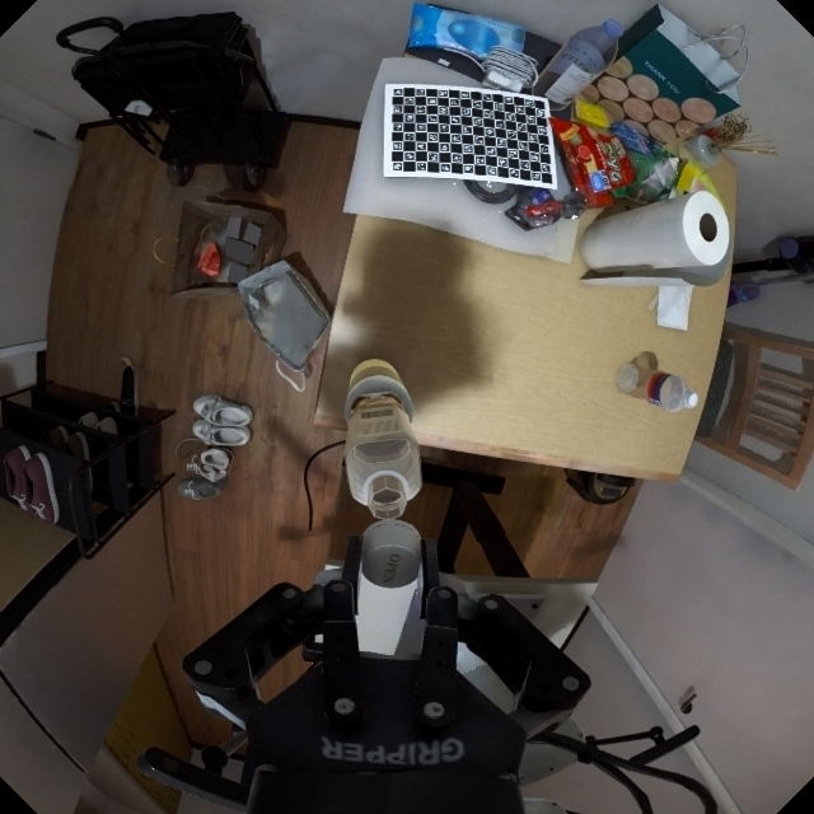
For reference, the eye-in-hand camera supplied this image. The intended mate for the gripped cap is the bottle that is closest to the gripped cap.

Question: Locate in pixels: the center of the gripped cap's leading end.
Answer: [391, 542]
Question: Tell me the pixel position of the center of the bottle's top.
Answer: [387, 504]
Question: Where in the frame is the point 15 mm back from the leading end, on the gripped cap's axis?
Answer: [391, 561]
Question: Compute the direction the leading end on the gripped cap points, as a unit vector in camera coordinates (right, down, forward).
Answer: [-0.02, -0.32, 0.95]
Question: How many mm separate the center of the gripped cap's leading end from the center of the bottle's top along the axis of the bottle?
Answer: 53.3 mm
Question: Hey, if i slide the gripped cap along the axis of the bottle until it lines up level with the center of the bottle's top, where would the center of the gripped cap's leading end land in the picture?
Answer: [386, 495]
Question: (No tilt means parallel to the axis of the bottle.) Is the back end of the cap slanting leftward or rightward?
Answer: It slants leftward.
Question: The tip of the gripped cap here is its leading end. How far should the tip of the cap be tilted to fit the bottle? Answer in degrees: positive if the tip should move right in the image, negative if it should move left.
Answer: -5°
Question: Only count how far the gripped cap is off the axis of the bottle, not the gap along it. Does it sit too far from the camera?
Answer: No.
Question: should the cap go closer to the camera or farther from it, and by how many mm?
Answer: farther from the camera, 6.7 mm
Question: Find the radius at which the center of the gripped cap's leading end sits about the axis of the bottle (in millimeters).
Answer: 6.7
